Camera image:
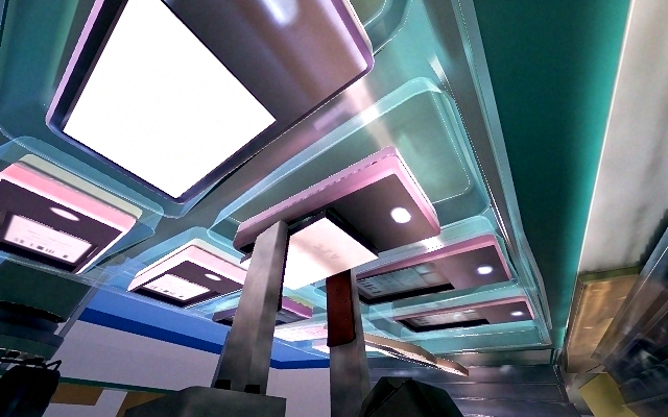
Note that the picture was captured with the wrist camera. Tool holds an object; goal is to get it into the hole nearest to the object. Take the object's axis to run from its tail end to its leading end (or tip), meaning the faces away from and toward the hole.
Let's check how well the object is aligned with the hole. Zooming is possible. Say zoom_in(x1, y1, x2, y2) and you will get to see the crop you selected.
zoom_in(220, 130, 450, 360)
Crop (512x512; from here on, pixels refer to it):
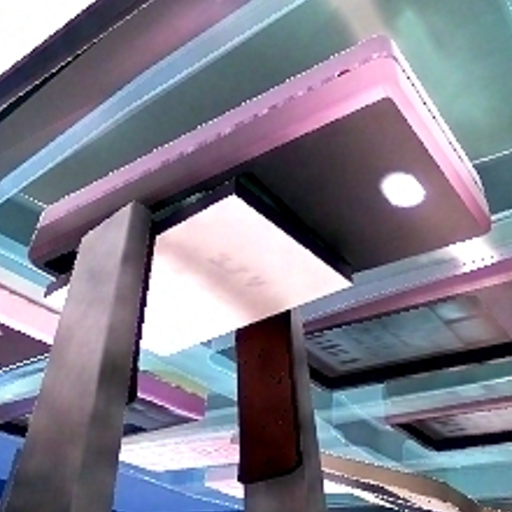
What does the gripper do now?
Turn the object 5° clockwise, as seen from its tail end. Then guide it straight in.
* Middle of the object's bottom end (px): [193, 276]
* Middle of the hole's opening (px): [193, 265]
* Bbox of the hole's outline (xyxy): [38, 168, 355, 328]
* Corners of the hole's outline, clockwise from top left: [38, 263], [251, 168], [355, 267], [155, 328]
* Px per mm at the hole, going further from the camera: 2.0
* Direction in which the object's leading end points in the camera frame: [0.05, -0.73, 0.68]
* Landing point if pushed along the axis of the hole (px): [194, 265]
